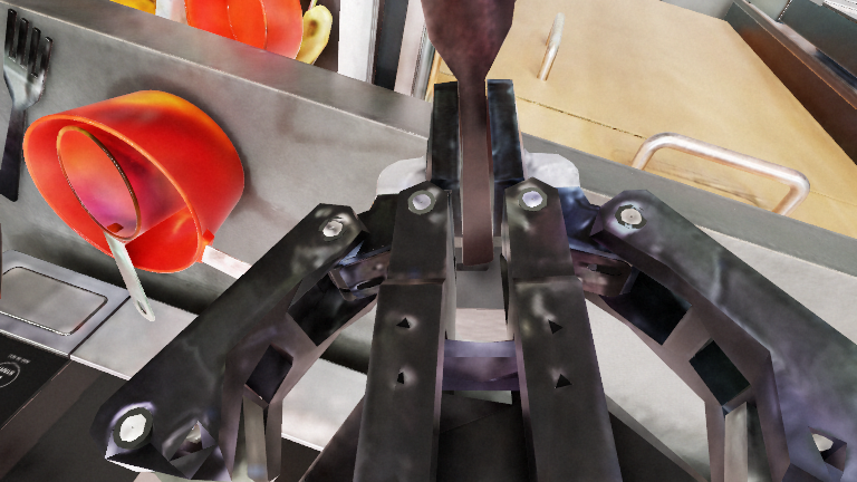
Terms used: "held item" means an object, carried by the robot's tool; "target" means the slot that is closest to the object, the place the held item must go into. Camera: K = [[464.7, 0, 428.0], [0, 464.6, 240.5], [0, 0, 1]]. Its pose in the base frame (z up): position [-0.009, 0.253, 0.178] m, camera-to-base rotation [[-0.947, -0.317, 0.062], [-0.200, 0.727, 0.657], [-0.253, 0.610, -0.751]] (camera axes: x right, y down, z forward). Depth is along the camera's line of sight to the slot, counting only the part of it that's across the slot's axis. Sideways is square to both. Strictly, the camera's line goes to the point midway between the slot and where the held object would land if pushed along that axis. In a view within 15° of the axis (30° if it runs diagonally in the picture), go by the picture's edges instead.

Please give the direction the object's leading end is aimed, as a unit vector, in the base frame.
[-0.22, 0.92, -0.34]

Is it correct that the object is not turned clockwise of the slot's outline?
Yes

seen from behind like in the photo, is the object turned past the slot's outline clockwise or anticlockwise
anticlockwise

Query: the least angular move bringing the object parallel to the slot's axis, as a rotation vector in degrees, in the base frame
[-4, 3, 10]

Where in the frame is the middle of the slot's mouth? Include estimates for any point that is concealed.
[471, 266]

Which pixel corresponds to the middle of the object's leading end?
[478, 262]

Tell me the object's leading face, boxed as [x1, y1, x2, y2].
[463, 258, 493, 267]

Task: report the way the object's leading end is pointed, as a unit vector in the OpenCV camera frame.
[0.11, 0.53, 0.84]

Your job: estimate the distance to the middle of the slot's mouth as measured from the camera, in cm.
20.9 cm

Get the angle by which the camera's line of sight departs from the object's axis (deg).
29°

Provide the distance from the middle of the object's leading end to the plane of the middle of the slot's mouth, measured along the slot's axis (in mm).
2.6 mm

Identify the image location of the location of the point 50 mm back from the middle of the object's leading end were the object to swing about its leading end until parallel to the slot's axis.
[447, 198]

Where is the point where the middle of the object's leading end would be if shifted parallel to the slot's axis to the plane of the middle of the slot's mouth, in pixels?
[479, 265]
